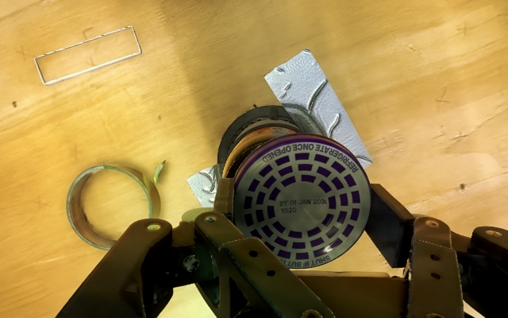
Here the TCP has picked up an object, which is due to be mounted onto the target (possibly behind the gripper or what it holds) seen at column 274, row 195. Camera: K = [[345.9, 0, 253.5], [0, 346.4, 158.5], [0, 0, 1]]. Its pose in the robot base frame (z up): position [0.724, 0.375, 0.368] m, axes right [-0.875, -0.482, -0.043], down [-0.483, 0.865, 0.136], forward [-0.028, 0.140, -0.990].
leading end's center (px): [298, 200]
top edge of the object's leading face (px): [302, 132]
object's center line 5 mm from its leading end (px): [300, 204]
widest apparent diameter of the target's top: 102 px
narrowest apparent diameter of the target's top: 98 px
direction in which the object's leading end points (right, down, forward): [-0.04, -0.30, 0.95]
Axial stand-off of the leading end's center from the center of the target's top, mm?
Unclear when looking along the axis: about 27 to 49 mm. A side view would settle it.
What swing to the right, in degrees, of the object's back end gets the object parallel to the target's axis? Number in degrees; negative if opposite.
-5
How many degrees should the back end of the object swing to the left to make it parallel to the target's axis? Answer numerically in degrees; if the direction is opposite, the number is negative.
5
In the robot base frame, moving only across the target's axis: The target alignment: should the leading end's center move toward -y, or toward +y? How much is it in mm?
+y, 11.2 mm
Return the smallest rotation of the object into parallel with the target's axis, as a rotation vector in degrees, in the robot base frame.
[6, 9, 0]
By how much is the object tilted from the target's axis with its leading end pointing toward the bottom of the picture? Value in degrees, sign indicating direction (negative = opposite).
-10
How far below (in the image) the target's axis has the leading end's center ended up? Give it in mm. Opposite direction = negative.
-6.7
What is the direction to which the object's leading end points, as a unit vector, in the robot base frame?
[0.15, -0.11, -0.98]
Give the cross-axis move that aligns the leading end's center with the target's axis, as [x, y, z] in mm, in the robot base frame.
[6.5, 11.2, 0.0]
